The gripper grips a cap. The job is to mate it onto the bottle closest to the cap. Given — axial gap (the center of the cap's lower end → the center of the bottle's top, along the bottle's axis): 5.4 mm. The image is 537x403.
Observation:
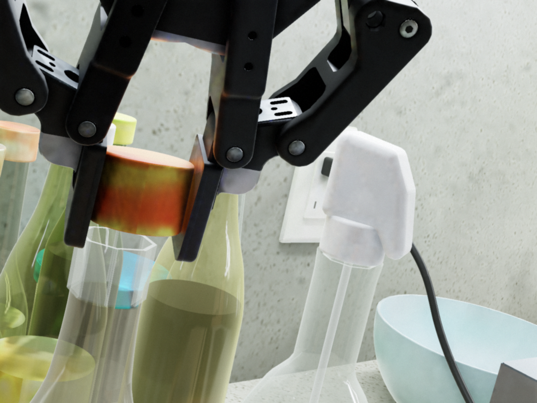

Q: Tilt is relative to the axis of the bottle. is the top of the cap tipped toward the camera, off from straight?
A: no

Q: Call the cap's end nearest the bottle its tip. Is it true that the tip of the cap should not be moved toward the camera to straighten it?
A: Yes

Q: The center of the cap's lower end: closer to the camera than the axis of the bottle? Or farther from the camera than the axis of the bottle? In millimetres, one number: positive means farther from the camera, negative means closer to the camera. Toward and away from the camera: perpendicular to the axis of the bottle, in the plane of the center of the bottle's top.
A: 0.4

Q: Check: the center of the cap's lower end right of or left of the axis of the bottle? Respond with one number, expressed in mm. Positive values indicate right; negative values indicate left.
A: 4.2

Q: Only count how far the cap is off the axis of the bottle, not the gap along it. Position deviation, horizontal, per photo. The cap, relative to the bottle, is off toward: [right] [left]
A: Right
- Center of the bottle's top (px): (117, 238)
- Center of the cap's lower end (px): (133, 224)
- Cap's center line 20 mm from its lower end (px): (145, 163)
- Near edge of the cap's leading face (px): (132, 234)
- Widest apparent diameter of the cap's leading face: 96 px
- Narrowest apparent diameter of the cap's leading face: 19 px
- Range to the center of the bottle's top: 27.2 cm
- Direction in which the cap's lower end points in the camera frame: [-0.21, 0.97, 0.15]
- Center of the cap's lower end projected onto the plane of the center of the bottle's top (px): (130, 240)
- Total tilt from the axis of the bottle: 2°
